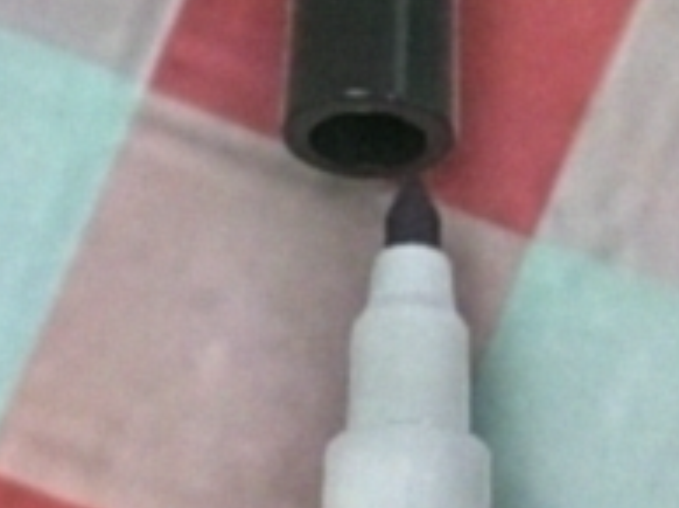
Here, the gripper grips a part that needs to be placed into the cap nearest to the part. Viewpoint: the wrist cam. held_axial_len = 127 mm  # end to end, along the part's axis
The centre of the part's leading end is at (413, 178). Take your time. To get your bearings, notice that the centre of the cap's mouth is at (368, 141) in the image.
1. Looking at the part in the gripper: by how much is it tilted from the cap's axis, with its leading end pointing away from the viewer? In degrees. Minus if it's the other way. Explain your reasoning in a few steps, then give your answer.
If it were straight, the part would be seen about 65° from end-on
It's seen about 61° from end-on
Its back end leans 65 - 61 = 4° toward the viewer, so its leading end points away from the viewer
Answer: 4

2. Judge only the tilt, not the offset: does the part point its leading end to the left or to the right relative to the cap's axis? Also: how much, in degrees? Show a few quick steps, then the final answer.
Leading end at (413, 178)
20 mm back along its center line: (409, 384)
If it were straight, that would be at (405, 390)
The difference has a component of 3.0 px to the right
At about 11.12 px/mm, that's 3.0 / 11.12 = 0.3 mm
Its back end leans asin(0.3 / 20) = 1° that way, so its leading end points to the left
Answer: 1° left
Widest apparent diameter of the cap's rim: 118 px
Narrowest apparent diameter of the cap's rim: 56 px
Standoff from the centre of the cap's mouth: 4.2 mm
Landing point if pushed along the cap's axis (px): (415, 134)
